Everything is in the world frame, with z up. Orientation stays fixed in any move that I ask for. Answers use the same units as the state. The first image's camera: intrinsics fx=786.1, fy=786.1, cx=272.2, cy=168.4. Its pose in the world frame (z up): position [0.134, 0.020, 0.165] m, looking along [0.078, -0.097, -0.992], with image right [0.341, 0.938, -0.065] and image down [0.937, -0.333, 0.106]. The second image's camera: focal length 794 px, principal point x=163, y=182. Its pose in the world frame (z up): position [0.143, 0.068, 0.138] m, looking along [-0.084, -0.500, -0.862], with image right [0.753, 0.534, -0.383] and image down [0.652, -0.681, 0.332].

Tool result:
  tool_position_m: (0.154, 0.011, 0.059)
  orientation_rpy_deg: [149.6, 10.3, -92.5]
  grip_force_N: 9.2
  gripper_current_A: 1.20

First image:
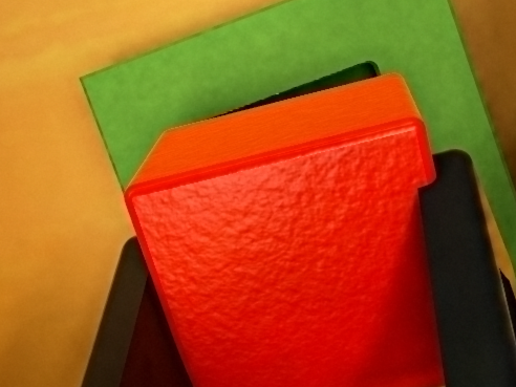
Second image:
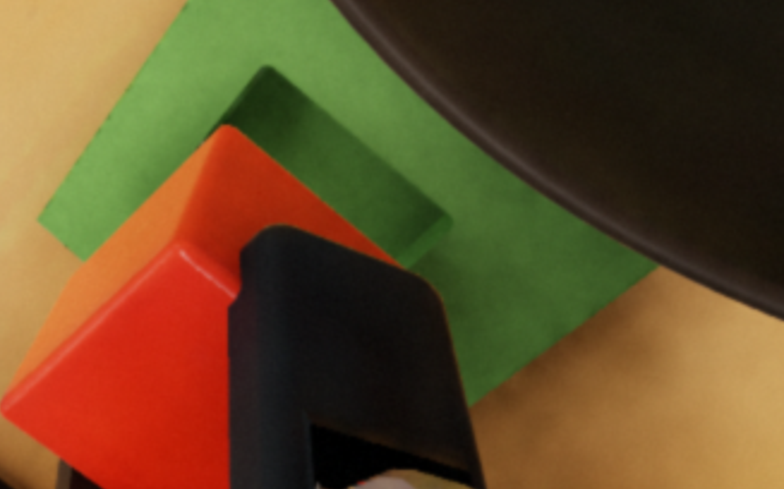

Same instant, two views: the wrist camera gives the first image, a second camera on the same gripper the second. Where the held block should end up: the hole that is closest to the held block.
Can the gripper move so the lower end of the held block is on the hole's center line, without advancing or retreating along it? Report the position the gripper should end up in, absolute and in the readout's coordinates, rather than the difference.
(0.154, 0.011, 0.059)
